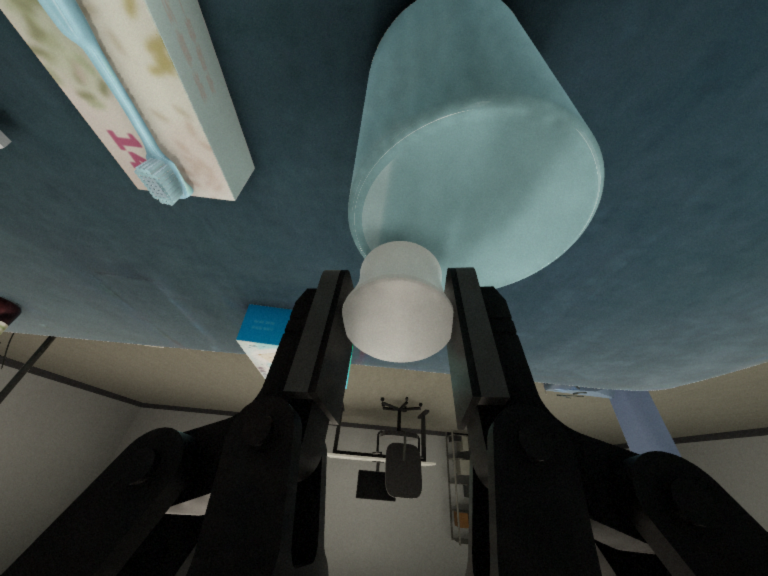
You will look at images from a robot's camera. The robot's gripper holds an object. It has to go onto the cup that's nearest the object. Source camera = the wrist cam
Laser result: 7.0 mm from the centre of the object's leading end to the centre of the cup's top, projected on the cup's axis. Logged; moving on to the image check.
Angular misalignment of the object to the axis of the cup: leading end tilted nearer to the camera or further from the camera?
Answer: further
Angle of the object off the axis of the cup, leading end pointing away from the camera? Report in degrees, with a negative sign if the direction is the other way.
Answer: +18
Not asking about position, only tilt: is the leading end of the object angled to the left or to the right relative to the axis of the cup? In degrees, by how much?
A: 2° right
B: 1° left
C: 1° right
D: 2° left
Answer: D
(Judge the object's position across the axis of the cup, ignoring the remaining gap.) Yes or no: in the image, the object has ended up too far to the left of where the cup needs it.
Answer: Yes
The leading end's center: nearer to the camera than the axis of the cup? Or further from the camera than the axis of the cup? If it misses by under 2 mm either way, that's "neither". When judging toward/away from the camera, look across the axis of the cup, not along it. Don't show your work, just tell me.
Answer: further
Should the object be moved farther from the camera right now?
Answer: No
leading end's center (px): (400, 278)
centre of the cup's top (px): (462, 230)
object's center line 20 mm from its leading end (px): (397, 318)
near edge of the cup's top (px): (475, 94)
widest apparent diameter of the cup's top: 265 px
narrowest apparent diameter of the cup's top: 191 px
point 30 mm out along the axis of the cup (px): (475, 316)
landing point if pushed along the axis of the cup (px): (401, 263)
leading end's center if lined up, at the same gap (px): (465, 247)
